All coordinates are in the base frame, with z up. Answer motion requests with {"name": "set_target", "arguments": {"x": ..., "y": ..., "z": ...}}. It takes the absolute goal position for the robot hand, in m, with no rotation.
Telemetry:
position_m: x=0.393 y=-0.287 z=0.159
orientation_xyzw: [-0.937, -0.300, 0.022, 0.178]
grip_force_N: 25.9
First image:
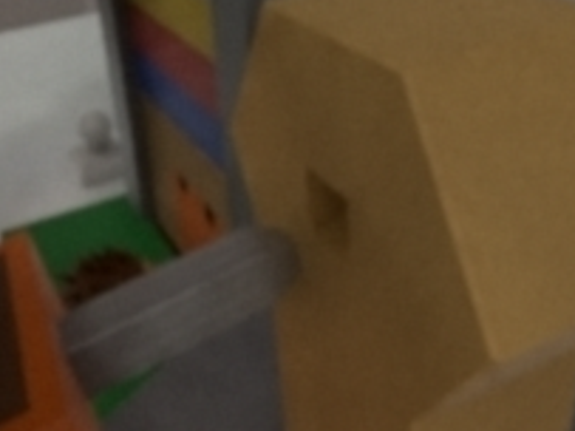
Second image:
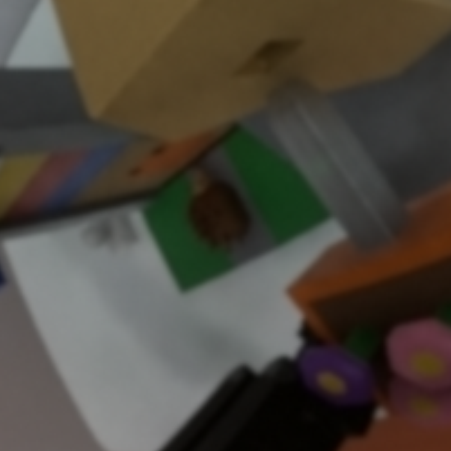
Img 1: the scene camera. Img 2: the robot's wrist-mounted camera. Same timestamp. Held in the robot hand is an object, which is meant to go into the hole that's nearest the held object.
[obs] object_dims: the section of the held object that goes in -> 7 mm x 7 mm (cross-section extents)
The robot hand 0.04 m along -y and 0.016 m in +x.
{"name": "set_target", "arguments": {"x": 0.409, "y": -0.327, "z": 0.159}}
